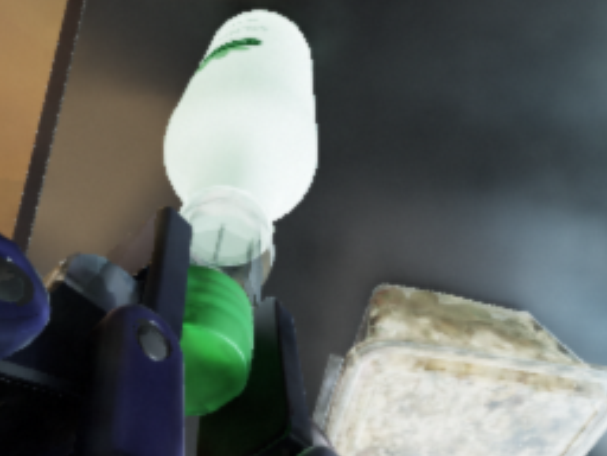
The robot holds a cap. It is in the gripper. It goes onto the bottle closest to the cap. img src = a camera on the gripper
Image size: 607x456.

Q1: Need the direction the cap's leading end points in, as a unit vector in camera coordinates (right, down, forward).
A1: [0.01, -0.56, 0.83]
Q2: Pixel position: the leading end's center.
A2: x=190, y=311
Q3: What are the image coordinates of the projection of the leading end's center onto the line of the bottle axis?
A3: x=207, y=312
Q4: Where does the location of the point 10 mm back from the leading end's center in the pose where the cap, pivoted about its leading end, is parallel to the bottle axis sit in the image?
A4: x=181, y=346
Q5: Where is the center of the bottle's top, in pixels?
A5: x=210, y=299
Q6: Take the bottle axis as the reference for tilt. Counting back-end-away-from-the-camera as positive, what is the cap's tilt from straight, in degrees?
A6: -3 degrees
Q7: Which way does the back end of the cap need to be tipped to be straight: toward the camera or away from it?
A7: The back end needs to be tipped away from the camera.
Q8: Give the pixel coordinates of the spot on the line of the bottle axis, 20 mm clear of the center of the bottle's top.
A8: x=194, y=371
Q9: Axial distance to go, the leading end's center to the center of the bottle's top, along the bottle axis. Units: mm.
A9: 4 mm
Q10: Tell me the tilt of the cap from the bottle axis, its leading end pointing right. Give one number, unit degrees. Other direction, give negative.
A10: -4
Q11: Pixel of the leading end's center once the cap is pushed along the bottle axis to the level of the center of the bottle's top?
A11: x=193, y=298
